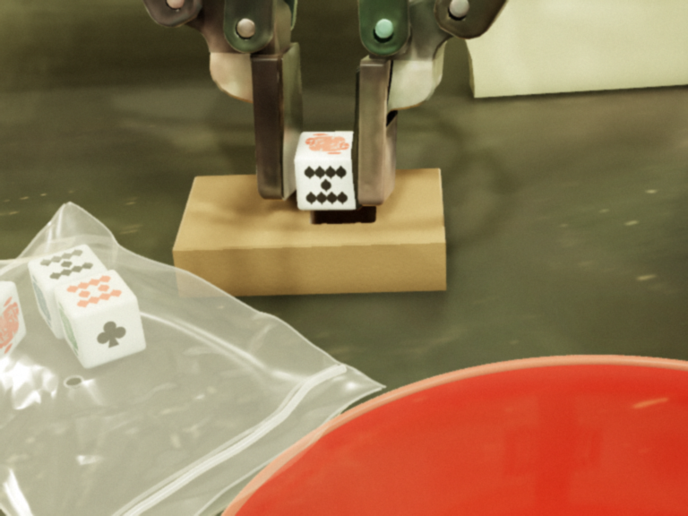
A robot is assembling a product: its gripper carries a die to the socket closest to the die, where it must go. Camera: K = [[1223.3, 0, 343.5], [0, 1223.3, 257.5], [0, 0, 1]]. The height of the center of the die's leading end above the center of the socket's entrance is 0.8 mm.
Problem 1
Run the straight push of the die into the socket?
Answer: Not yet. Twist the die 3 deg counterclockwise, as seen from its top. Shift the die 3.3 mm right and 5.1 mm towards the camera. Then guide it straight in.
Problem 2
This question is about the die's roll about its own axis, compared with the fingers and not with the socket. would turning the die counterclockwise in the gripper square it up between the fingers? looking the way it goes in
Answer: no
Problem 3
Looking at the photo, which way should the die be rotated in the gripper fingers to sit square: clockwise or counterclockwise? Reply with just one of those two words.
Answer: clockwise
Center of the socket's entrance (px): [343, 207]
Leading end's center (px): [330, 196]
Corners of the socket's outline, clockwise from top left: [312, 193], [376, 191], [375, 222], [308, 224]
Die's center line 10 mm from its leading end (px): [327, 163]
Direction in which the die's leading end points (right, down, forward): [0.06, 0.85, 0.53]
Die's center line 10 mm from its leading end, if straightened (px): [327, 163]
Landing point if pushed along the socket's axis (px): [330, 199]
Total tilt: 1 deg
